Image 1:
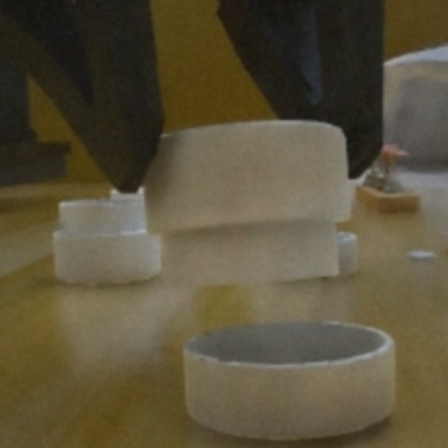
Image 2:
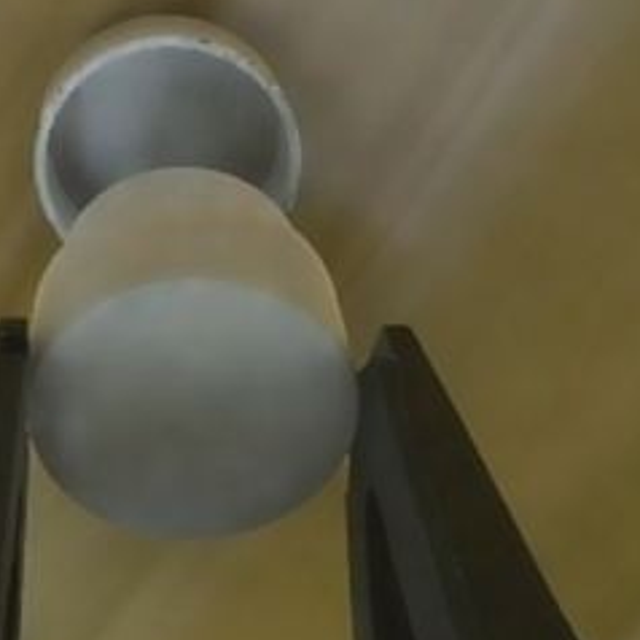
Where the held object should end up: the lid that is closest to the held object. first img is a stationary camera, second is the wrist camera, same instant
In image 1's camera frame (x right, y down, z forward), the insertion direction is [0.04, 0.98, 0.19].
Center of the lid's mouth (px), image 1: (288, 341)
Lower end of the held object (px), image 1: (252, 281)
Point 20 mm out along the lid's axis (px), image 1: (284, 216)
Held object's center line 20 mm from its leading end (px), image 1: (243, 161)
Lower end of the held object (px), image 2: (180, 271)
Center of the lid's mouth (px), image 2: (167, 165)
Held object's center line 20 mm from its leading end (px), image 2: (190, 391)
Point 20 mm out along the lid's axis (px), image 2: (179, 239)
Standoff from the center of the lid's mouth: 8.7 mm
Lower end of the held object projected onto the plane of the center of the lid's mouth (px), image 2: (176, 238)
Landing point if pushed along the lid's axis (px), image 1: (254, 331)

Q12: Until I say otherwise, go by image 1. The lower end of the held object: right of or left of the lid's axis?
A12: Left

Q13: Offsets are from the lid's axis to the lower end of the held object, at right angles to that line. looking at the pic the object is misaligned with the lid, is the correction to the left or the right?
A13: to the right

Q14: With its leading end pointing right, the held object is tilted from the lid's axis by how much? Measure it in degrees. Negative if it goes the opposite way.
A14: 2.4

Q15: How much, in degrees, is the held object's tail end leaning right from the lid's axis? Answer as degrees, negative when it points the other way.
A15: -2.4

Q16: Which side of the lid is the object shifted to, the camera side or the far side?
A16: The far side, 8.4 mm.

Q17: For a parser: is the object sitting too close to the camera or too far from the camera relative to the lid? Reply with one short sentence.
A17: It is too far from the camera.

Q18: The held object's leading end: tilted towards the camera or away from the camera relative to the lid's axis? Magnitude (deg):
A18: Towards, 7.5°

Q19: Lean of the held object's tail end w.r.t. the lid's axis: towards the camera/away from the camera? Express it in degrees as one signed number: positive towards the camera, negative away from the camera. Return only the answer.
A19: -7.5

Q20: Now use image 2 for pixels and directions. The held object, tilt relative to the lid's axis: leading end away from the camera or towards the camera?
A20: Towards
